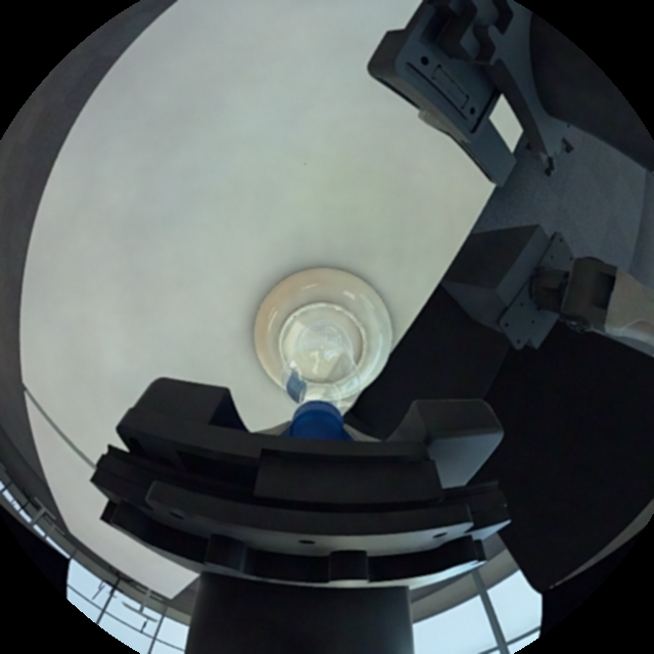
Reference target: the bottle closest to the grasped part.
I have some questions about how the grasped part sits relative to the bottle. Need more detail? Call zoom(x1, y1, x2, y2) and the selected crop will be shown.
zoom(270, 370, 380, 480)
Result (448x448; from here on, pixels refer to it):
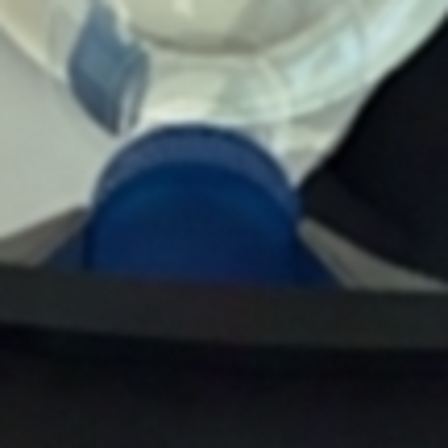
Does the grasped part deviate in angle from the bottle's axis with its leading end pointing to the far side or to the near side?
far side
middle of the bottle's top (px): (197, 165)
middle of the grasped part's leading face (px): (194, 215)
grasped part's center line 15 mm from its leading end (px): (189, 262)
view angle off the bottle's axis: 32°
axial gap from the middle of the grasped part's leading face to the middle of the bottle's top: 11.1 mm
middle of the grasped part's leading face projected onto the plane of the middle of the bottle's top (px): (197, 177)
